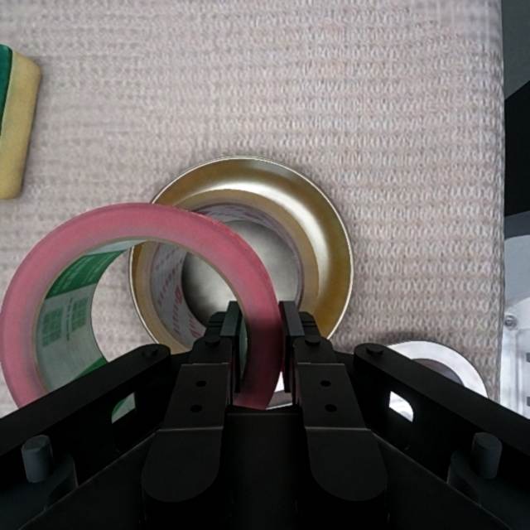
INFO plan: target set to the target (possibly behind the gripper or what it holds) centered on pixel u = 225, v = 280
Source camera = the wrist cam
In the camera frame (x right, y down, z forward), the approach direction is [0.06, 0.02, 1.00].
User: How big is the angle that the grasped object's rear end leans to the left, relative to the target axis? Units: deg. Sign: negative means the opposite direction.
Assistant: -4
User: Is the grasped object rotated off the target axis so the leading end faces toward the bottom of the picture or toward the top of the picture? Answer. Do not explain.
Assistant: Up
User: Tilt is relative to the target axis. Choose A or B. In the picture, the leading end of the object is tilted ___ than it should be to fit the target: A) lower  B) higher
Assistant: B
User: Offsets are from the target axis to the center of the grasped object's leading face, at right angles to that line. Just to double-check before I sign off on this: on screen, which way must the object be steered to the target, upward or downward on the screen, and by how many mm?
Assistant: Upward, 17.1 mm
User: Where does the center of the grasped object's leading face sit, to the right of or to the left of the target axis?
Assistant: Left
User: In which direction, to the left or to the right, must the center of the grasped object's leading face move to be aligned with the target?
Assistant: Right
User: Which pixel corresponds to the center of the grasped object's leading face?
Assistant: (171, 316)
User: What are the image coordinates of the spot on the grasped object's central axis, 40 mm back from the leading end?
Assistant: (145, 342)
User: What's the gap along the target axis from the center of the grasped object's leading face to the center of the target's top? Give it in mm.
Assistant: Can't tell exactly from nearly end-on: about 5 to 24 mm. A look from the side would settle it.
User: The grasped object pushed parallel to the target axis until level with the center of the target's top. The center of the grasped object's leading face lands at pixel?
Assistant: (176, 314)
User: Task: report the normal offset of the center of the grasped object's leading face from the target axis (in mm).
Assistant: 30.3 mm
